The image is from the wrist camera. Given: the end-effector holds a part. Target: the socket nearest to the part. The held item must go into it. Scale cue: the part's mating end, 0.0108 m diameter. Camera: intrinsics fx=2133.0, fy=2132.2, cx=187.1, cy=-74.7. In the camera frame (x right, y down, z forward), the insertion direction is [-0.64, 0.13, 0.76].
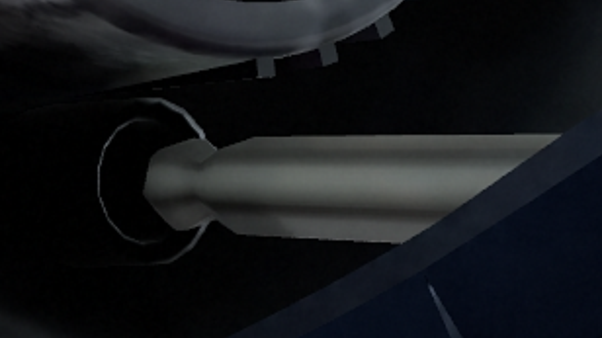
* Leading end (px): (166, 183)
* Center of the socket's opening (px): (151, 180)
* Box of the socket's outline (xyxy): [101, 116, 201, 244]
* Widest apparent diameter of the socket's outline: 128 px
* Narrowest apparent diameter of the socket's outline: 100 px
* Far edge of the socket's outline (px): (201, 177)
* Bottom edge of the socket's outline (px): (155, 245)
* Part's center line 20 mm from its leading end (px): (269, 186)
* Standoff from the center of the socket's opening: 2.9 mm
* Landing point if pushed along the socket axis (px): (151, 184)

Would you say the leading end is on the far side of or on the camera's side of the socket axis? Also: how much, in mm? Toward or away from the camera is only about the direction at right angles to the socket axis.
0.2 mm to the camera's side

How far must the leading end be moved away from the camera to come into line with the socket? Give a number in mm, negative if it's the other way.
0.2

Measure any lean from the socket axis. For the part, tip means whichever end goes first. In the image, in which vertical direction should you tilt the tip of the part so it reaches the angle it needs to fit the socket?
Down

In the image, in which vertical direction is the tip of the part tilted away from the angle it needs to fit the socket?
Up

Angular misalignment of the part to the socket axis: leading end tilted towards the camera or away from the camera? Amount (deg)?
5 degrees away

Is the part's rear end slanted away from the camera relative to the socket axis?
No
